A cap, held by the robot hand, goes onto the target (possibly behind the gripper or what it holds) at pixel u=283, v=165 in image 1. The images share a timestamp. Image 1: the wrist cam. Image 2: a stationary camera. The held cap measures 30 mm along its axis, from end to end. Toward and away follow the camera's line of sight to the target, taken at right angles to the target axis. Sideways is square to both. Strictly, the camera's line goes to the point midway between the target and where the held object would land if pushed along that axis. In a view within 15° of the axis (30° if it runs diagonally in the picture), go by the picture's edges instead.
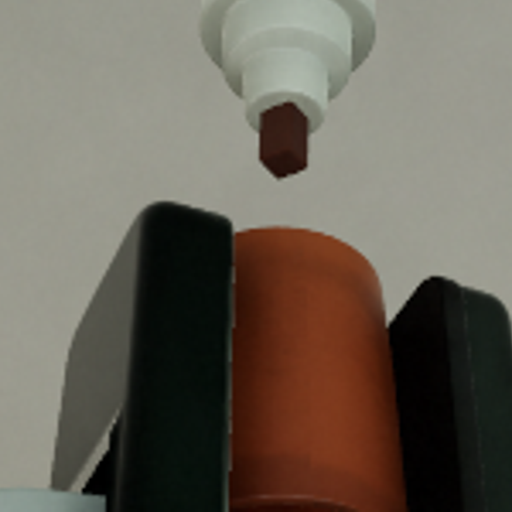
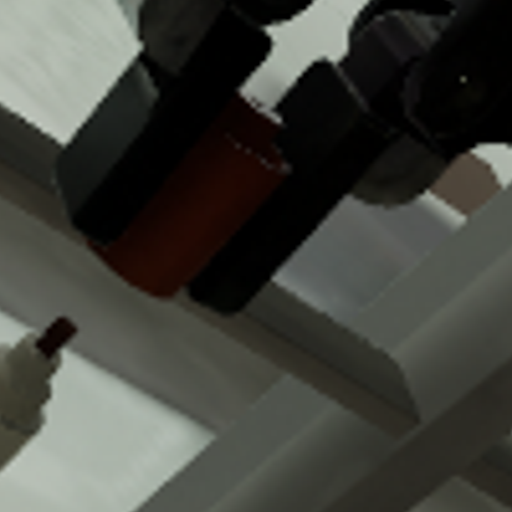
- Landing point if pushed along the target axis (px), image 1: [281, 164]
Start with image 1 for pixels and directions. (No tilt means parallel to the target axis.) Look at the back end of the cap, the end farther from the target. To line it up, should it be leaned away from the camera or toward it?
Away
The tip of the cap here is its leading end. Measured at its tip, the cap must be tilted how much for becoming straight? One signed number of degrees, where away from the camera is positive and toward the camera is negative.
-5°
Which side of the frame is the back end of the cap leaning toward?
Right
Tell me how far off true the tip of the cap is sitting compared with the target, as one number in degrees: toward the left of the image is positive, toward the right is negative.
2°
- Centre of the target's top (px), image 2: [68, 324]
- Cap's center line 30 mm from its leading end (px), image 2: [258, 105]
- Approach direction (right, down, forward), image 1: [0.00, -0.71, 0.71]
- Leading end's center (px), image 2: [126, 260]
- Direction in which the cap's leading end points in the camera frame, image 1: [-0.03, -0.64, 0.77]
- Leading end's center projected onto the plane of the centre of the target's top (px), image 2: [67, 323]
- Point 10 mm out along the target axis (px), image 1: [280, 253]
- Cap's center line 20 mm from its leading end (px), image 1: [277, 503]
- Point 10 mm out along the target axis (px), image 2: [108, 281]
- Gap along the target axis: 14.5 mm
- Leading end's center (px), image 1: [277, 295]
